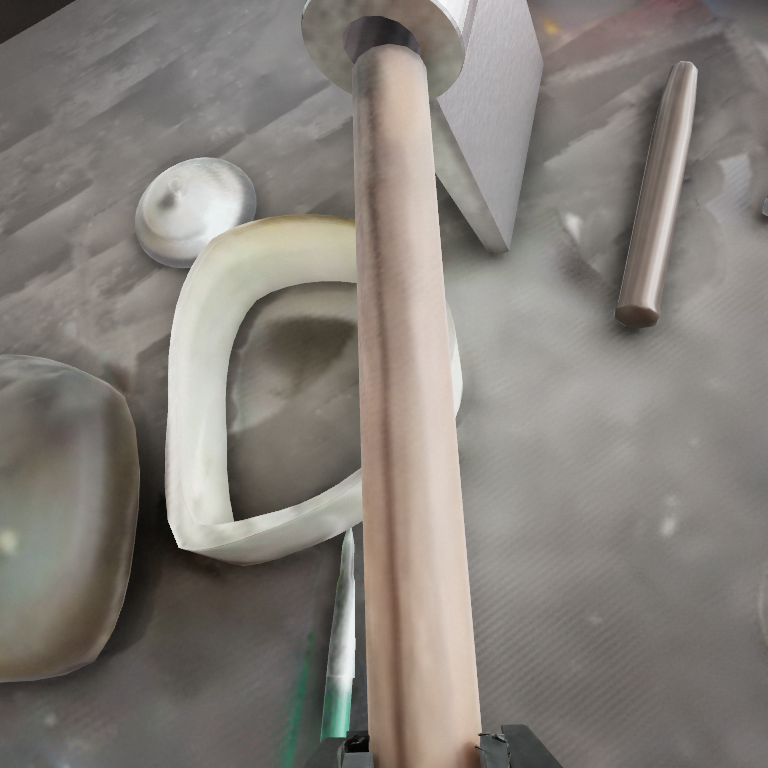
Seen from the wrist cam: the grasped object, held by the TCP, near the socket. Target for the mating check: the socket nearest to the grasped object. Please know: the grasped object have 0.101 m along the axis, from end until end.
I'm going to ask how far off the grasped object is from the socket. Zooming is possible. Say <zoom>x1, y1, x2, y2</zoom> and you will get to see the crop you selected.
<zoom>130, 0, 570, 440</zoom>
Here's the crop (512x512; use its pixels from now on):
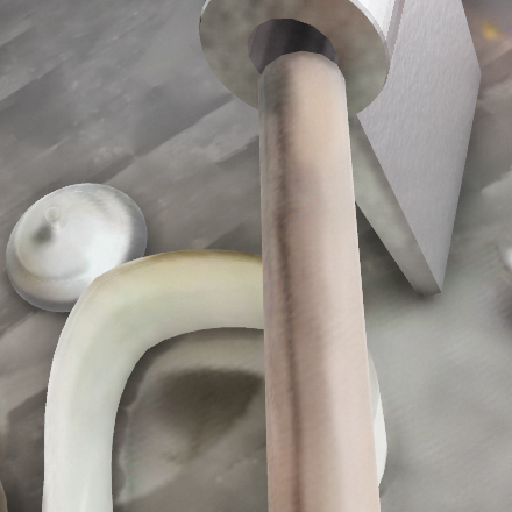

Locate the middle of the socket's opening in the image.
[292, 56]

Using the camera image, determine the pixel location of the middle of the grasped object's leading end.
[301, 88]

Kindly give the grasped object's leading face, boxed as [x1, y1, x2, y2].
[258, 50, 344, 121]

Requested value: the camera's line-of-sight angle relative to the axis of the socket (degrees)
48 deg

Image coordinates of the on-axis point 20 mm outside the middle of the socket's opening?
[257, 186]

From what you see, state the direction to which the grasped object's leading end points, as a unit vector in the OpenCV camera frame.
[-0.04, -0.91, 0.40]

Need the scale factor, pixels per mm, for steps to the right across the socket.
7.9

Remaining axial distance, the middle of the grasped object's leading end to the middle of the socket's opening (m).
0.0044 m

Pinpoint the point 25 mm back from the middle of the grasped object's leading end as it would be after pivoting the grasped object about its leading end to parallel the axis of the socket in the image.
[256, 257]

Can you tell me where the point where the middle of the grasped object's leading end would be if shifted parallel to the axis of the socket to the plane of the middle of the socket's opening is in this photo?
[308, 60]

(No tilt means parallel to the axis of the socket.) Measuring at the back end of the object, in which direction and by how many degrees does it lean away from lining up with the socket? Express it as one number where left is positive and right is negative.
-13°

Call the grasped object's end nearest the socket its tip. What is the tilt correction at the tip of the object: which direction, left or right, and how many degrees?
Right, 13°

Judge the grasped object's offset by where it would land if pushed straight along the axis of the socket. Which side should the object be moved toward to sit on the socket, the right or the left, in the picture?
left

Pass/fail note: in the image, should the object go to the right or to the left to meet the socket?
To the left

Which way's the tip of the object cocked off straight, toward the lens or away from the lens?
Away

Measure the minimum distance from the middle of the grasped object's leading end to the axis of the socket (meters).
0.0021 m
